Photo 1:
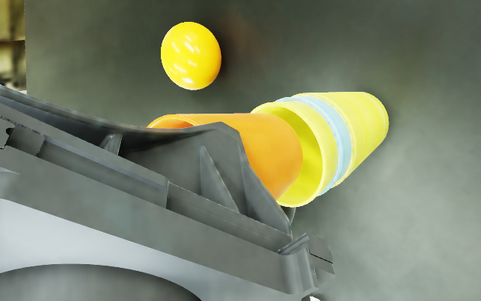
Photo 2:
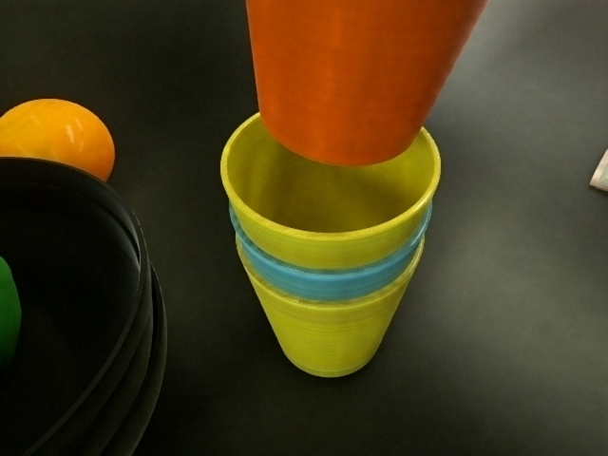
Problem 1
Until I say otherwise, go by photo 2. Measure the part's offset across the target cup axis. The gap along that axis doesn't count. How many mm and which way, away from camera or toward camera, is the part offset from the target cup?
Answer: 6.1 mm away from the camera.
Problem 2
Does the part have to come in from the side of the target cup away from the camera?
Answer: Yes
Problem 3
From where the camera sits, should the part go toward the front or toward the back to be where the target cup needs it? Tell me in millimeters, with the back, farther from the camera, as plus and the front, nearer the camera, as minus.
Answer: -6.1 mm
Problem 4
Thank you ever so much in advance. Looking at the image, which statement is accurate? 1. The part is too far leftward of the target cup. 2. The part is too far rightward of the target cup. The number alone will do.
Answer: 2
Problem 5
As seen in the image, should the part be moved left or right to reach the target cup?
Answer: Left
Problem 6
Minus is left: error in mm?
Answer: 2.9 mm
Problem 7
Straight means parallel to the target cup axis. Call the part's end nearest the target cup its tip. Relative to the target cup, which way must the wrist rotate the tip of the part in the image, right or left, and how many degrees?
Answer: Right, 8 degrees
